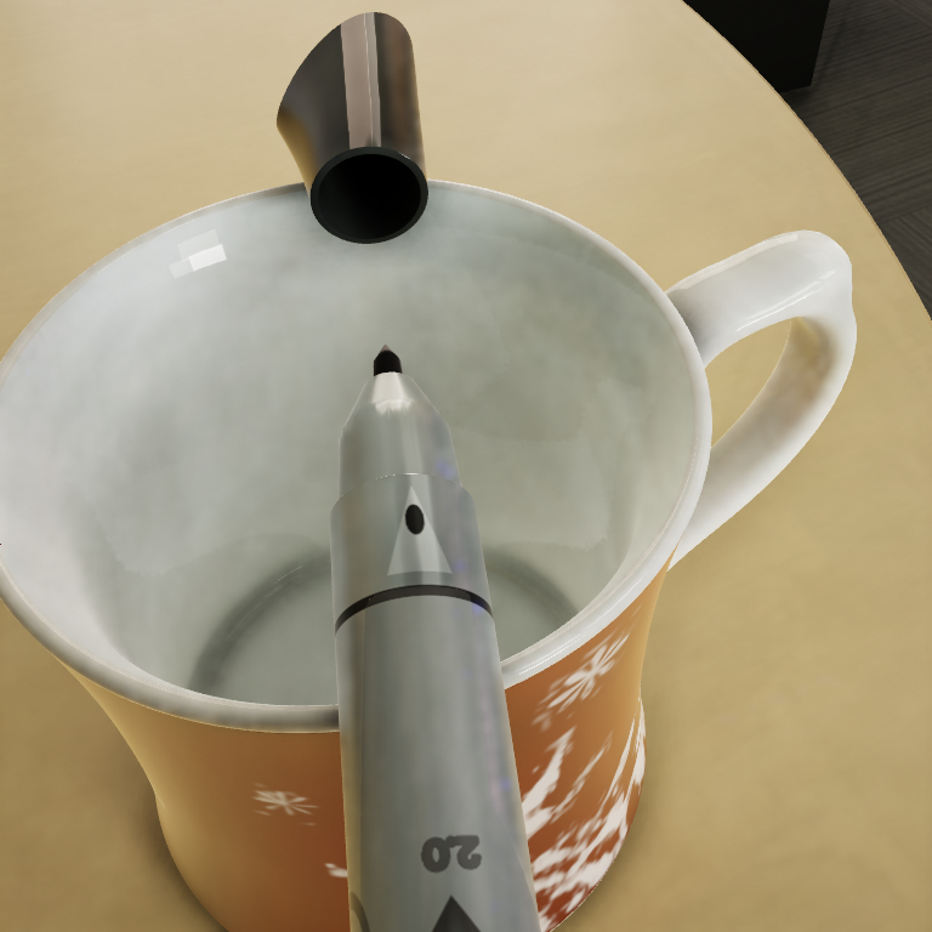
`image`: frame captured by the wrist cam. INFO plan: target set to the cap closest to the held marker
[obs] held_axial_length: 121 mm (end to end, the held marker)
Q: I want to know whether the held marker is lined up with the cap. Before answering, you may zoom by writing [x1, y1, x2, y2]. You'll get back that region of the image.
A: [60, 0, 630, 570]
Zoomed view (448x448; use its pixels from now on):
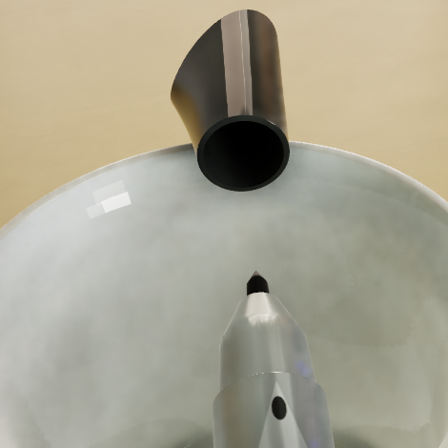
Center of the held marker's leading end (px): [255, 270]
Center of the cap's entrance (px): [243, 155]
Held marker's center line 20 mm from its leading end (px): [267, 381]
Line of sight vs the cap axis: 36°
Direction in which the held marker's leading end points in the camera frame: [-0.12, -0.80, 0.59]
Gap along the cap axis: 32.6 mm
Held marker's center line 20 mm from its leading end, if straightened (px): [266, 374]
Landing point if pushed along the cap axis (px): [241, 138]
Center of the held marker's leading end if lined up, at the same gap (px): [257, 286]
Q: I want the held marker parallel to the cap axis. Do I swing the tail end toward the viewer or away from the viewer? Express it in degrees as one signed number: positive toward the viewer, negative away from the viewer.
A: 4
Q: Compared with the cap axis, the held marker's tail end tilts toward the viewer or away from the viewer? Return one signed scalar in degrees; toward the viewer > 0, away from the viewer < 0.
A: -4
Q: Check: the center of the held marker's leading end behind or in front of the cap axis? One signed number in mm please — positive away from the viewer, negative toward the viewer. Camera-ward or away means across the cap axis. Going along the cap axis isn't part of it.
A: -3.4
